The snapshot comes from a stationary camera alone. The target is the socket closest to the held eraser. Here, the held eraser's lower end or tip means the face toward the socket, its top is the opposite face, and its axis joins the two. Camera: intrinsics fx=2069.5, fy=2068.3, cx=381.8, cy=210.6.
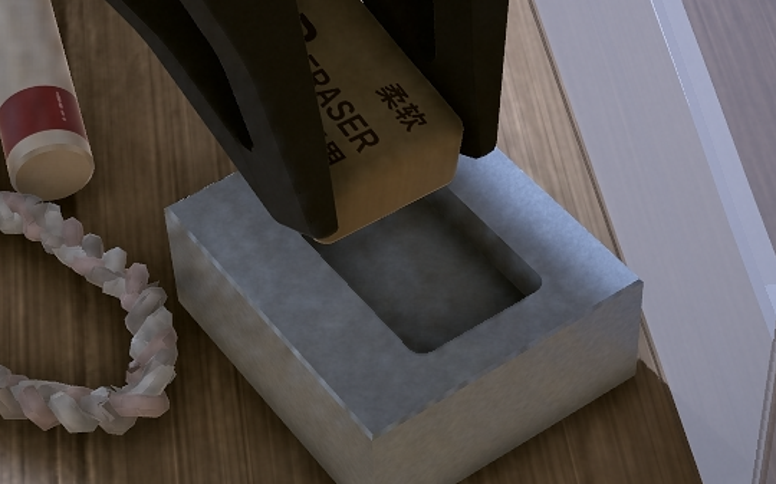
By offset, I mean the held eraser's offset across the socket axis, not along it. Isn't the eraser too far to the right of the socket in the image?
No

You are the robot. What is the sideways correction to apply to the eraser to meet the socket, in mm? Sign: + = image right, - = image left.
+13.3 mm

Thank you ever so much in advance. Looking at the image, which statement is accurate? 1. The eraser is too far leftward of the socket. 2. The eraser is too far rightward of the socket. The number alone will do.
1

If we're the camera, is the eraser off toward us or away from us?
toward us

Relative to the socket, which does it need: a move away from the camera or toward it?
away

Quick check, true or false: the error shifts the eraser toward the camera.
True

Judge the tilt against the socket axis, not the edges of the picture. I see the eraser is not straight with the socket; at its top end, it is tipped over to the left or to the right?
It is tipped to the right.

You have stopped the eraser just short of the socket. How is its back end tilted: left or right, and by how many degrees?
Right, 6°

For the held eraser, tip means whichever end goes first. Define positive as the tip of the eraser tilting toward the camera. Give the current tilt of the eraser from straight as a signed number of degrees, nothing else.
-9
